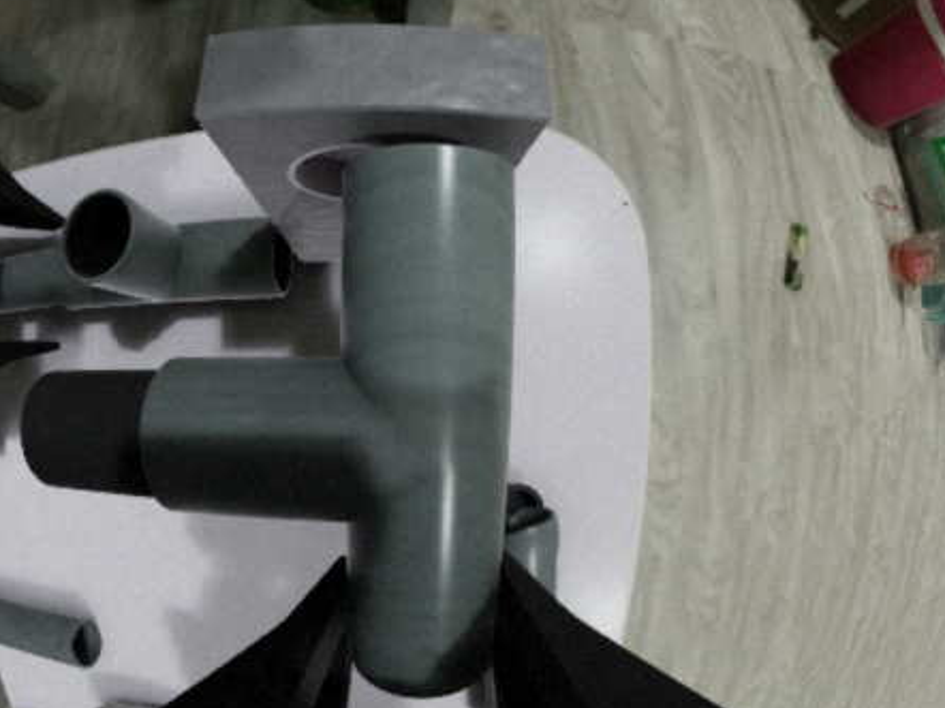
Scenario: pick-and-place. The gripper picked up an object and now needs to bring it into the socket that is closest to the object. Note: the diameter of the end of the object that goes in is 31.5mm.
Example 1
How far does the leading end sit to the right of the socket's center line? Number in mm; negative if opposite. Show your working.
Leading end at (428, 169), socket at (367, 176)
Gap along the axis ≈ 5.5 mm
Pushed straight in, it lands at (428, 143)
Its miss has a component of 60.5 px right
Scale that way ≈ 4.9 px/mm
Offset = 60.5 / 4.9 = 12.3 mm
Answer: 12.3

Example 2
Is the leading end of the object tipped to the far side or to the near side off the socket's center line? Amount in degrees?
near side, 7°

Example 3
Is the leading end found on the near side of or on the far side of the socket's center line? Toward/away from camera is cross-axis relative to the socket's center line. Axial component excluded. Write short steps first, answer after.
Leading end at (428, 169), socket at (367, 176)
Gap along the axis ≈ 5.5 mm
Pushed straight in, it lands at (428, 143)
Its miss has a component of 34.3 px to the near side
Scale that way ≈ 1.89 px/mm
Offset = 34.3 / 1.89 = 18.1 mm
Answer: near side

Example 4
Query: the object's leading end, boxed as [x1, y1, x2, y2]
[343, 142, 514, 188]

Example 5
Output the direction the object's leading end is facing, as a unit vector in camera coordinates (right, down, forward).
[0.01, -0.99, -0.17]

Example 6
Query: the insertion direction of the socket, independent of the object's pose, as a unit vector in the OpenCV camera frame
[0.01, -1.00, -0.05]

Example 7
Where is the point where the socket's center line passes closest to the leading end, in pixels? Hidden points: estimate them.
(366, 199)
